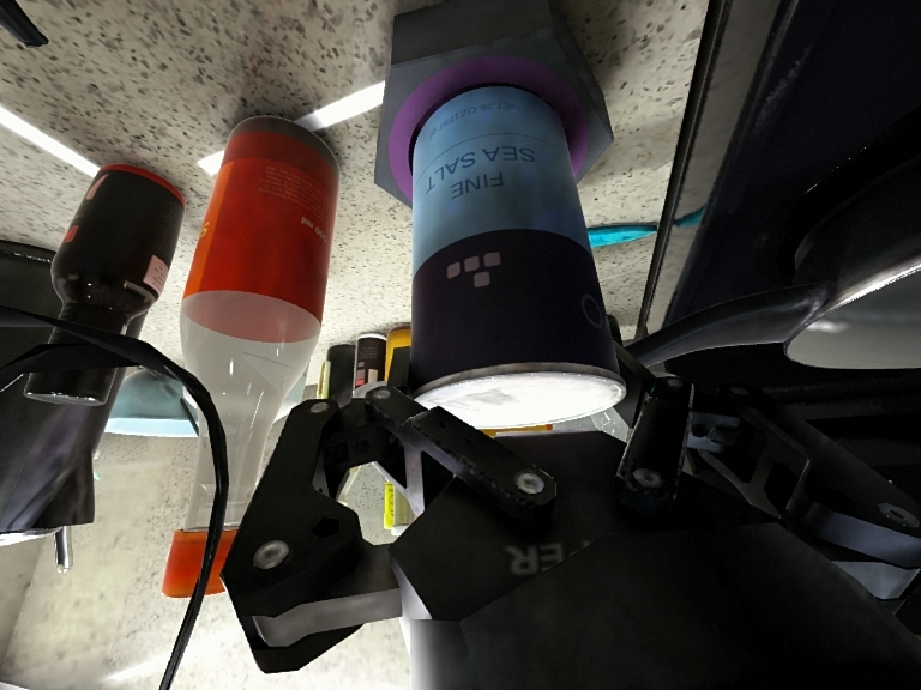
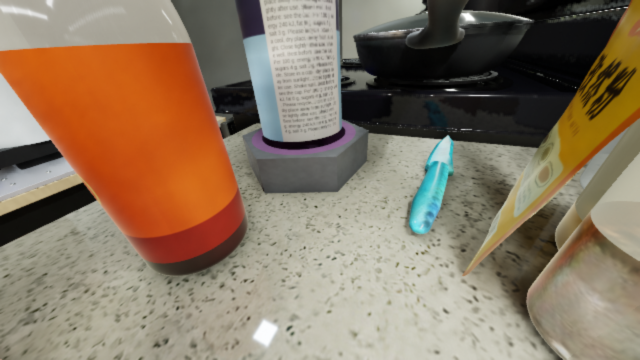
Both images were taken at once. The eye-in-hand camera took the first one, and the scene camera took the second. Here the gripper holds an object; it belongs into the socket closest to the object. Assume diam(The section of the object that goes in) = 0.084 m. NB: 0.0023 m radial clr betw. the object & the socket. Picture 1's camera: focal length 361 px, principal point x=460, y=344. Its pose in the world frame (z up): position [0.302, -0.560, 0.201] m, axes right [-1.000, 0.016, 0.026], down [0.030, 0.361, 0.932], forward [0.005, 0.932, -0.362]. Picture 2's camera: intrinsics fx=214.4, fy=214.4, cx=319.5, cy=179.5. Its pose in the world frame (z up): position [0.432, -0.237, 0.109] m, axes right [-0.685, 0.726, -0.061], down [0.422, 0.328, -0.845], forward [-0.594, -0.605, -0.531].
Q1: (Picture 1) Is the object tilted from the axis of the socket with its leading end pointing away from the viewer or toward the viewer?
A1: away
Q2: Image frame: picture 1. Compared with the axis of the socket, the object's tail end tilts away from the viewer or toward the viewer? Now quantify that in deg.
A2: 2° toward
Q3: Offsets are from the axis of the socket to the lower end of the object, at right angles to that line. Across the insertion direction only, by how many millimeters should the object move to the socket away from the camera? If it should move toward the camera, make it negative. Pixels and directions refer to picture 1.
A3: +2 mm
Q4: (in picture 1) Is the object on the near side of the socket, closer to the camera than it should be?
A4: Yes
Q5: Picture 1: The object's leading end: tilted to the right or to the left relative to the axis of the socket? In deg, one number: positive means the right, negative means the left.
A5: -2
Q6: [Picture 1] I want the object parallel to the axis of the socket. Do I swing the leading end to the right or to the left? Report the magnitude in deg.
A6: 2° right
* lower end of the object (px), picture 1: x=488, y=165
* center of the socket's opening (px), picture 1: x=487, y=163
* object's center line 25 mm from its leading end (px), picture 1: x=492, y=199
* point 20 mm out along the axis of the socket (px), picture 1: x=488, y=190
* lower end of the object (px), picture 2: x=302, y=128
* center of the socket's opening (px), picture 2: x=303, y=132
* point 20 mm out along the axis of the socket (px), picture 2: x=302, y=113
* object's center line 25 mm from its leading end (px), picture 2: x=300, y=104
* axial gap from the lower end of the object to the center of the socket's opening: 4 mm
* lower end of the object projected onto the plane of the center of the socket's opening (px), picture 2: x=303, y=132
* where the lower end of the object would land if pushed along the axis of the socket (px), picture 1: x=488, y=160
